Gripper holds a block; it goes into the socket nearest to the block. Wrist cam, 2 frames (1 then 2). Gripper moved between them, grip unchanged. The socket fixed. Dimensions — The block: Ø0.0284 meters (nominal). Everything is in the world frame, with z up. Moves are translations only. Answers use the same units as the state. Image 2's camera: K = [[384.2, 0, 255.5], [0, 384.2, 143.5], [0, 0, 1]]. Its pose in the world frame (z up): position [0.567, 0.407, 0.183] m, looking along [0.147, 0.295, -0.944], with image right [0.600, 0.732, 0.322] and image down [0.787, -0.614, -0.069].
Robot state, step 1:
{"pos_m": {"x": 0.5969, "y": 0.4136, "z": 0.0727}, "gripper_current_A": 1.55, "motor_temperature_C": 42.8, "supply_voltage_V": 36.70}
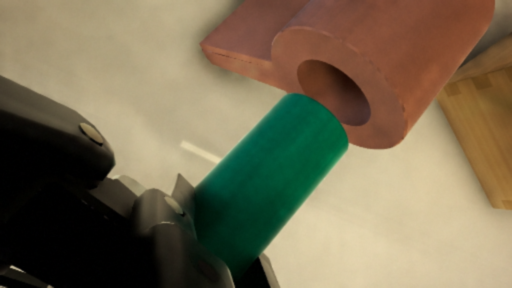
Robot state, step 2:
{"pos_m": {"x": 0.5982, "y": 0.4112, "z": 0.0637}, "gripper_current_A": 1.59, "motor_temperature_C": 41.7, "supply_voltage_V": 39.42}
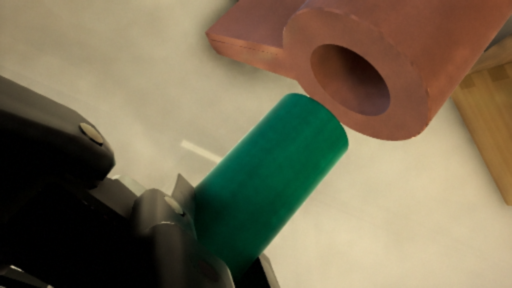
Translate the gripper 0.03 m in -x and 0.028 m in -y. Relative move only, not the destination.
{"x": -0.0300, "y": -0.0280, "z": 0.0000}
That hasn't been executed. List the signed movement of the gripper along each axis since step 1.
{"x": 0.0013, "y": -0.0024, "z": -0.0090}
